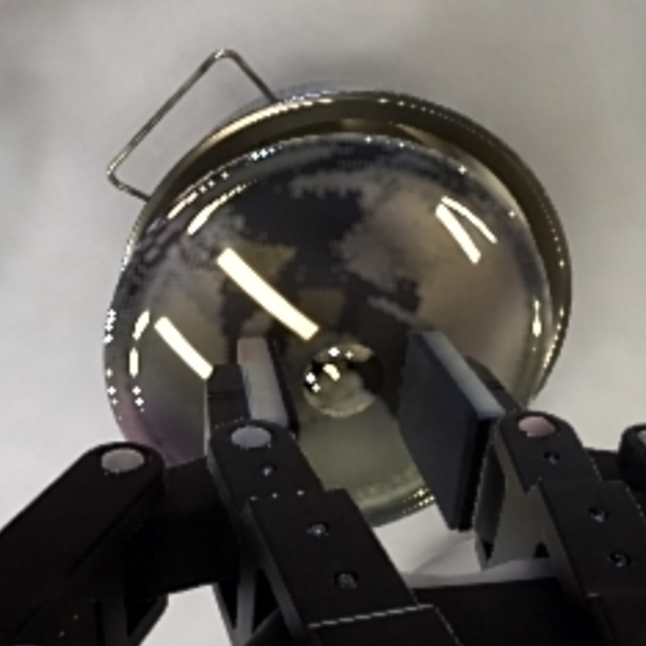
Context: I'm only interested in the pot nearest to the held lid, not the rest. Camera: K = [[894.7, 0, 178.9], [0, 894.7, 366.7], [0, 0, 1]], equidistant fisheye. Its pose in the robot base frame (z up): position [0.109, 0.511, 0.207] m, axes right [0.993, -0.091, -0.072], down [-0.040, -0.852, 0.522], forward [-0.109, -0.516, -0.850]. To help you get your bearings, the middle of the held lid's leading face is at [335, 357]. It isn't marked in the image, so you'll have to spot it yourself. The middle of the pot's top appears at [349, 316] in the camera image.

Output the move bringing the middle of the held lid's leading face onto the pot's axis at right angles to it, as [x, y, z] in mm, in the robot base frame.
[4.3, 1.2, 0.0]
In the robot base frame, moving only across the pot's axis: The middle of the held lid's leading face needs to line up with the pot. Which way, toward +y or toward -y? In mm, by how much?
+y, 1.2 mm
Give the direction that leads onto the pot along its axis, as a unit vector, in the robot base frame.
[0.00, 0.00, -1.00]
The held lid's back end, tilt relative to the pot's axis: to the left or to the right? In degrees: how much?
Right, 6°
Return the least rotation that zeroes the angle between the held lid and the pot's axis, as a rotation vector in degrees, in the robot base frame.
[1, -6, 0]
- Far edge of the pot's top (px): [377, 494]
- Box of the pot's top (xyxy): [117, 90, 571, 496]
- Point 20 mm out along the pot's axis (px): [359, 366]
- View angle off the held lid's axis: 32°
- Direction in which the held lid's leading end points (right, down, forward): [-0.04, -0.50, 0.87]
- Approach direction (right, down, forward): [0.07, -0.52, 0.85]
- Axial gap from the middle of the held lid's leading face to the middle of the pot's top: 14.3 mm
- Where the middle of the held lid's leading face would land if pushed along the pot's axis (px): [329, 322]
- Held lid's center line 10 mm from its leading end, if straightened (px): [339, 384]
